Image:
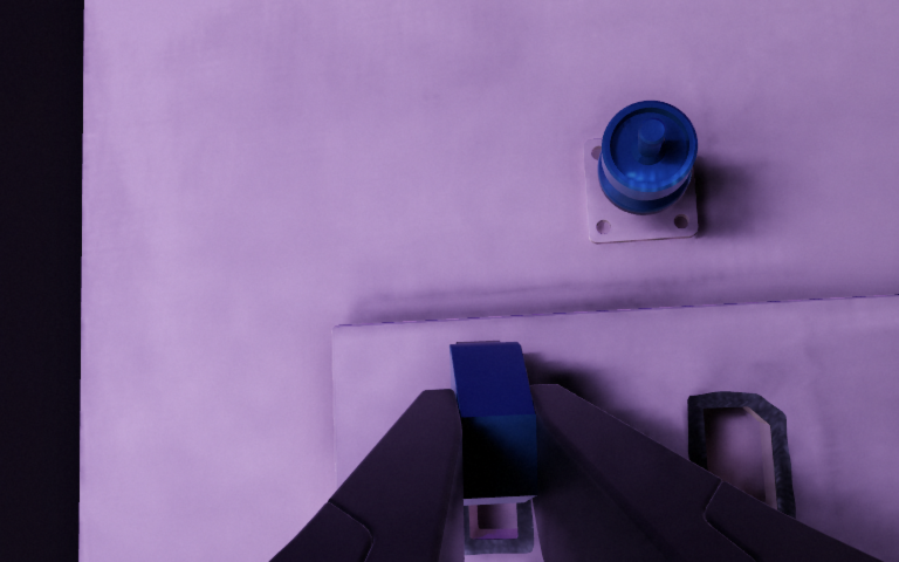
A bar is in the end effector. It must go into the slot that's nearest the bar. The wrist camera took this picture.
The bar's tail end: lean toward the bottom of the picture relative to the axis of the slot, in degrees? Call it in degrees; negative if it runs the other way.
12
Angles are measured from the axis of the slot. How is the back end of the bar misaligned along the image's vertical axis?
Tilted down
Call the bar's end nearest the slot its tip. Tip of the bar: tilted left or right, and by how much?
Left by 13°
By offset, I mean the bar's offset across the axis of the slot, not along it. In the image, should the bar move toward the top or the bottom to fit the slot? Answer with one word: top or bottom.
bottom
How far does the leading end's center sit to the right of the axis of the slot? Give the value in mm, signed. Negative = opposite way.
-0.6
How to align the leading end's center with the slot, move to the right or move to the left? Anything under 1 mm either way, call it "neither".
neither
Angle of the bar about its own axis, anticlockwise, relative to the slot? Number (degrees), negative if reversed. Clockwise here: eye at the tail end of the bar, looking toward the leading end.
-1
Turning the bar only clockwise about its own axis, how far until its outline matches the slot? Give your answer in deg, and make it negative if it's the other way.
-1
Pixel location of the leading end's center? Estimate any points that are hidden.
(479, 403)
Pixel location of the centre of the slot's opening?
(490, 475)
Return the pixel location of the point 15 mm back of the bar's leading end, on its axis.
(490, 431)
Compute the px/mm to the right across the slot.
6.5
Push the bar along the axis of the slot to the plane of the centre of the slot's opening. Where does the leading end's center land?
(486, 401)
